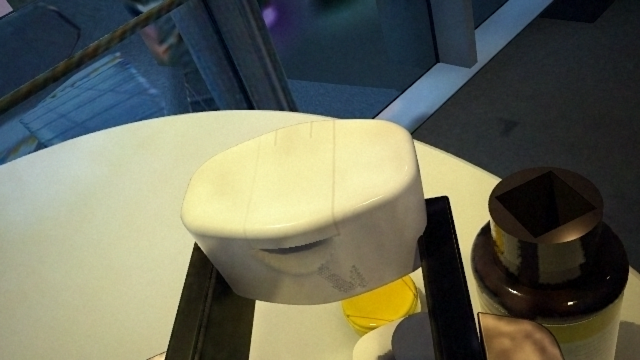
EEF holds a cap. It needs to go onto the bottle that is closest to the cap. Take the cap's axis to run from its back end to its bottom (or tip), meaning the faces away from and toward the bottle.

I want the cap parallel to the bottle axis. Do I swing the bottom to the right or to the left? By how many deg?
1 deg right
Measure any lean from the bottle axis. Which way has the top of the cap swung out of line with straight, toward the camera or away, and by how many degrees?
Toward the camera, 2°
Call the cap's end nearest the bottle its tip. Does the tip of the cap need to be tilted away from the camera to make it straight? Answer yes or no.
no
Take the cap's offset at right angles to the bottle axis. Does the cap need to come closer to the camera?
Yes.
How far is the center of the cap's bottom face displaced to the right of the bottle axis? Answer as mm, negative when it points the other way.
-14
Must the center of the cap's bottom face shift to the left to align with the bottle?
no
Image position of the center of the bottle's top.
[423, 340]
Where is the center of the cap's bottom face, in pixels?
[325, 244]
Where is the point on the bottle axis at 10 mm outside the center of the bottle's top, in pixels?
[417, 320]
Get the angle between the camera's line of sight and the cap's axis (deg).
41
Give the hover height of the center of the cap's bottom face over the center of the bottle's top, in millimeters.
46
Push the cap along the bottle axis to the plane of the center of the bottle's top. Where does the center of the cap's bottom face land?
[373, 348]
